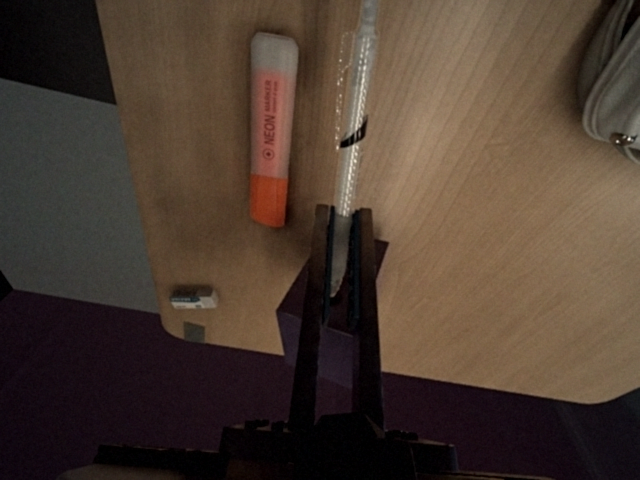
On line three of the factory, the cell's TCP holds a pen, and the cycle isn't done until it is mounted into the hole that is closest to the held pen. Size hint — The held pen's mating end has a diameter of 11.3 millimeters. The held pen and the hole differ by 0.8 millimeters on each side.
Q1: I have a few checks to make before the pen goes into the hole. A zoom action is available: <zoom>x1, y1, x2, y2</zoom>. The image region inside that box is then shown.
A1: <zoom>290, 240, 390, 340</zoom>
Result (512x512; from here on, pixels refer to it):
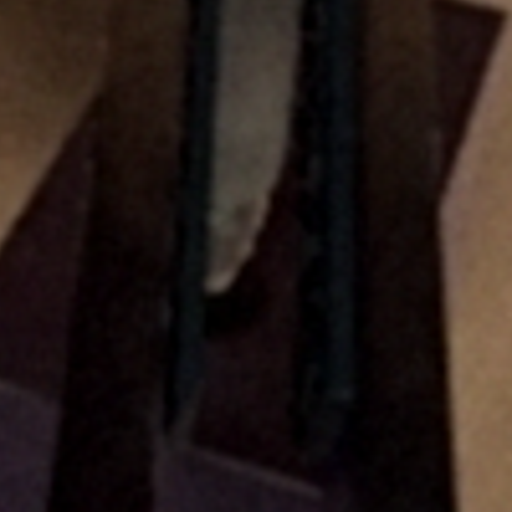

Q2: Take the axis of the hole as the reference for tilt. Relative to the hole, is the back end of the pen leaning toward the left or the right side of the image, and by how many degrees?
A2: Toward the right side, 5 degrees

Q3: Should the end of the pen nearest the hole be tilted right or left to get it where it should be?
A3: right

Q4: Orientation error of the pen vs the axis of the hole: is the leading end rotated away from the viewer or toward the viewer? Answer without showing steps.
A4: Toward

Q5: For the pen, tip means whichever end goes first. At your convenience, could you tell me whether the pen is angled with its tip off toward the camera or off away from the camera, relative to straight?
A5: Toward
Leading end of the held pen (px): (214, 279)
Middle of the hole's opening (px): (214, 293)
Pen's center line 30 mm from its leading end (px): (239, 86)
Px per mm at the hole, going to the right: 8.4
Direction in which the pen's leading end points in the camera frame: [-0.07, 0.80, 0.60]
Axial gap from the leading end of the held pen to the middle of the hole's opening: 1.9 mm
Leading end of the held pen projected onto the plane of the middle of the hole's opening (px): (214, 289)
